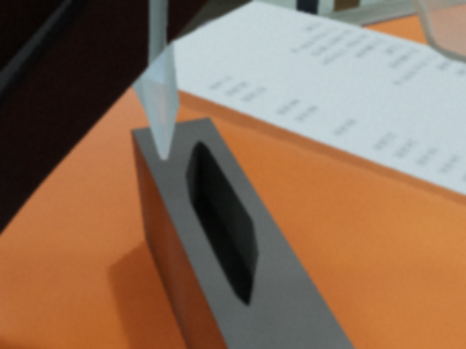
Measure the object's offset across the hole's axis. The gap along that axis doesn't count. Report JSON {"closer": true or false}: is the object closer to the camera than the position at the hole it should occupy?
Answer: {"closer": false}
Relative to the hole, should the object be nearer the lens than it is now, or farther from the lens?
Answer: Nearer
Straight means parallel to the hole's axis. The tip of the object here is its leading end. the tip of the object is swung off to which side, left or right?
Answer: left
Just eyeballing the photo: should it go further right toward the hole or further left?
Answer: It should go further right.
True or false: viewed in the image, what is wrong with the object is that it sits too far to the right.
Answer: False
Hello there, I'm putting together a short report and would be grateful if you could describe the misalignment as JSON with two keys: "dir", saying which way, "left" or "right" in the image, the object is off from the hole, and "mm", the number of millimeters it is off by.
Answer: {"dir": "left", "mm": 11.3}
